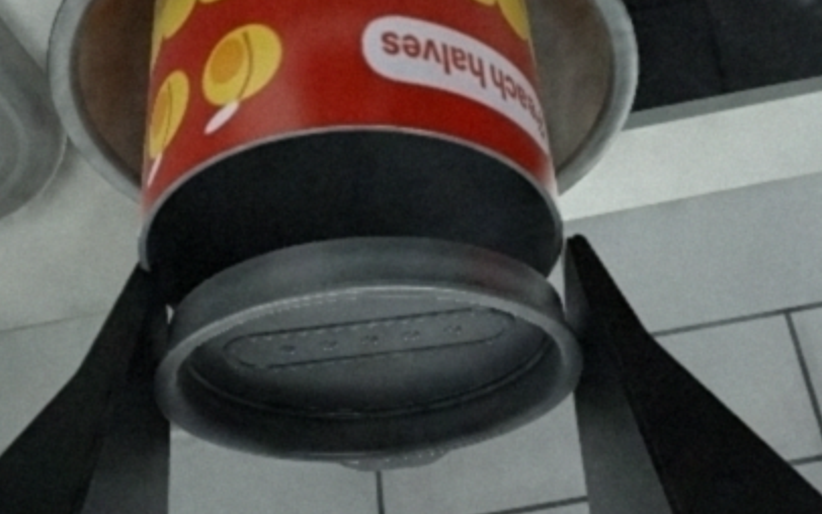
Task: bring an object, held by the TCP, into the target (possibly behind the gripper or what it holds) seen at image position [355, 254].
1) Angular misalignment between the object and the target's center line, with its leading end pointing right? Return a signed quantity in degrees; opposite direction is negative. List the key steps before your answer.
Leading end at (369, 330)
10 mm back along its center line: (372, 389)
If it were straight, that would be at (373, 388)
The difference has a component of 0.5 px left
At about 6.59 px/mm, that's 0.5 / 6.59 = 0.1 mm
Its back end leans asin(0.1 / 10) = 1° that way, so its leading end points right
Final answer: 1
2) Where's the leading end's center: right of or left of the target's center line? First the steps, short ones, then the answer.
Leading end at (369, 330), target at (355, 254)
Gap along the axis ≈ 9.0 mm
Pushed straight in, it lands at (365, 281)
Its miss has a component of 8.4 px right
Scale that way ≈ 6.38 px/mm
Offset = 8.4 / 6.38 = 1.3 mm
Final answer: right
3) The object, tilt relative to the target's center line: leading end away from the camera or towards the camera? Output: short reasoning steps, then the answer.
If it were straight, the object would be seen about 61° from end-on
It's seen about 64° from end-on
Its back end leans 64 - 61 = 3° away from the camera, so its leading end points towards the camera
Final answer: towards
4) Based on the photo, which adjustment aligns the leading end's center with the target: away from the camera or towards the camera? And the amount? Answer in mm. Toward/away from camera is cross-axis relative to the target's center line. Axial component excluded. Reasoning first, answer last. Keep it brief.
Leading end at (369, 330), target at (355, 254)
Gap along the axis ≈ 9.0 mm
Pushed straight in, it lands at (365, 281)
Its miss has a component of 28.3 px away from the camera
Scale that way ≈ 3.4 px/mm
Offset = 28.3 / 3.4 = 8.3 mm
Final answer: 8.3 mm towards
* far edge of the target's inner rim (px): (362, 350)
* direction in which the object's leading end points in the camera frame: [-0.10, -0.88, 0.47]
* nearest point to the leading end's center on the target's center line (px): (358, 304)
